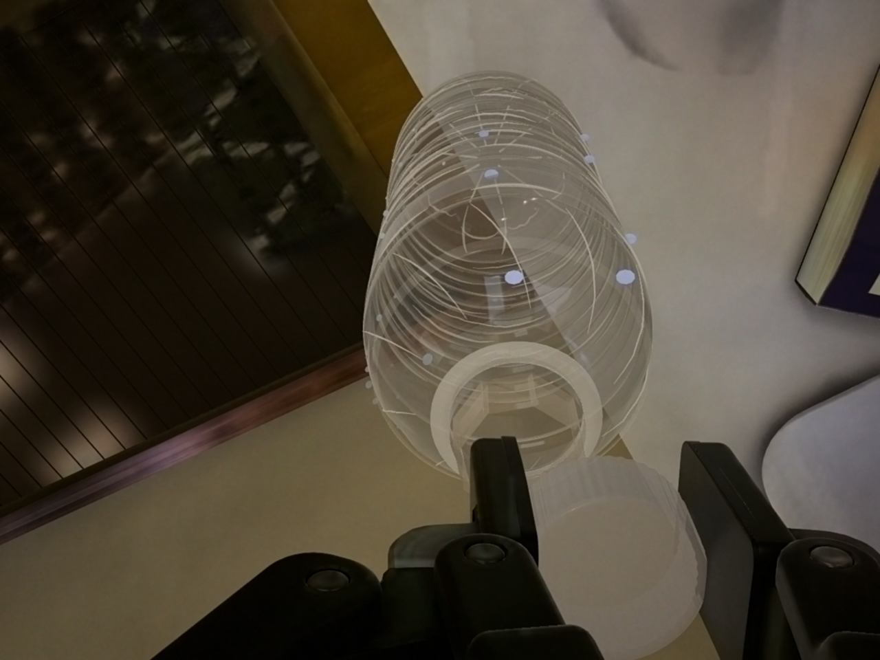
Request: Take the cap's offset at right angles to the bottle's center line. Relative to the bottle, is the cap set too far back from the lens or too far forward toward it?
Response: Too far back from the lens, 4.9 mm.
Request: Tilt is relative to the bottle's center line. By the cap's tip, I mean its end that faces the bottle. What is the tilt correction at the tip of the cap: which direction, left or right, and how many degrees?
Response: Right, 2°
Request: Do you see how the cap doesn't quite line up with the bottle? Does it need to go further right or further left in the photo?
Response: It needs to go further left.
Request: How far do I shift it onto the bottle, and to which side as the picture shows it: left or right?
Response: 11.0 mm to the left
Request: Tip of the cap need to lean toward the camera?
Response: Yes
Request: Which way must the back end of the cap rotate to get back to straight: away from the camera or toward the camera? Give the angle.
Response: Away from the camera, 7°
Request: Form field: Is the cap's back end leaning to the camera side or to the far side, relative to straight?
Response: The back end leans 7° to the camera side.
